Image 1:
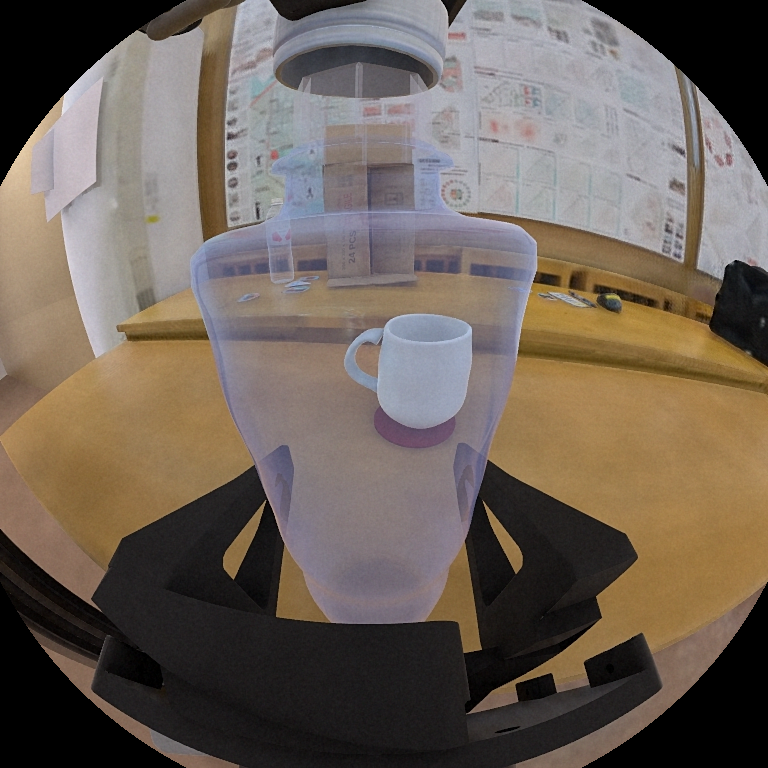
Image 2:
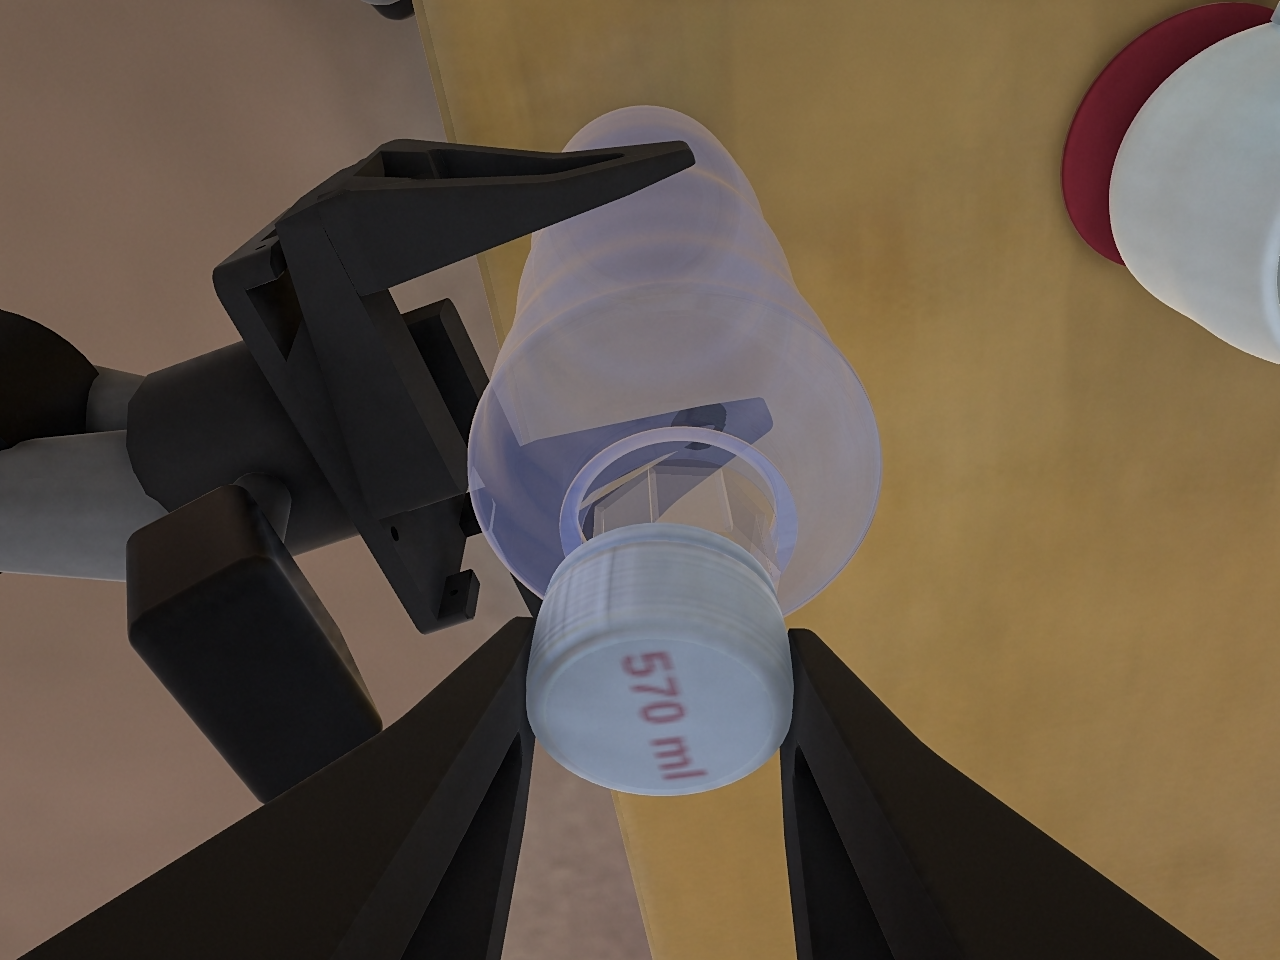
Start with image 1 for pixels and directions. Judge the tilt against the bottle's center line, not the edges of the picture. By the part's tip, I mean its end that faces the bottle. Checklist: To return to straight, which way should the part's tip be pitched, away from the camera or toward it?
The tip should be pitched 5° toward the camera.
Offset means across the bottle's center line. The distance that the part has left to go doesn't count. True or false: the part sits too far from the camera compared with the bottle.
False
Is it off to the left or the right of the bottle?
left
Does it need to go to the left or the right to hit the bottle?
right
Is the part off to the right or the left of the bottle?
It's off to the left.
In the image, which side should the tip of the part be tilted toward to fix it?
Right
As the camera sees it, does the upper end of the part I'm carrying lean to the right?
Yes
